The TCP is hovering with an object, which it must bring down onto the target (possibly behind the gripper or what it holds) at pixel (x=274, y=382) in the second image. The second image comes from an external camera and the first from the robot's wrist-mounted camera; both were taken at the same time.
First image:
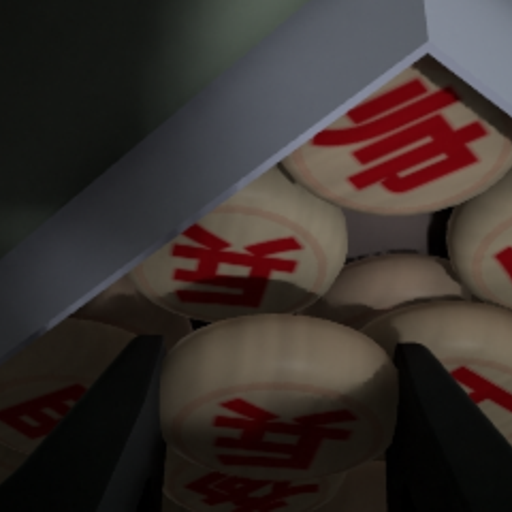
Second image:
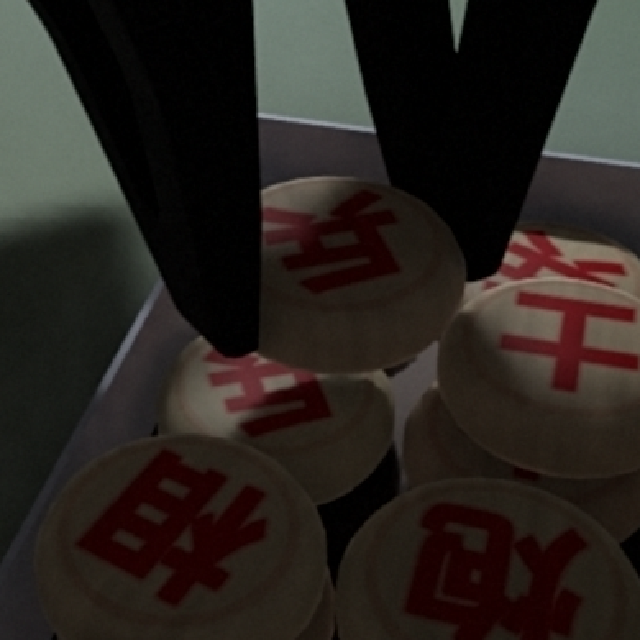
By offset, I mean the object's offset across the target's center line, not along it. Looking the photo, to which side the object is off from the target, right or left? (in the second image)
Right
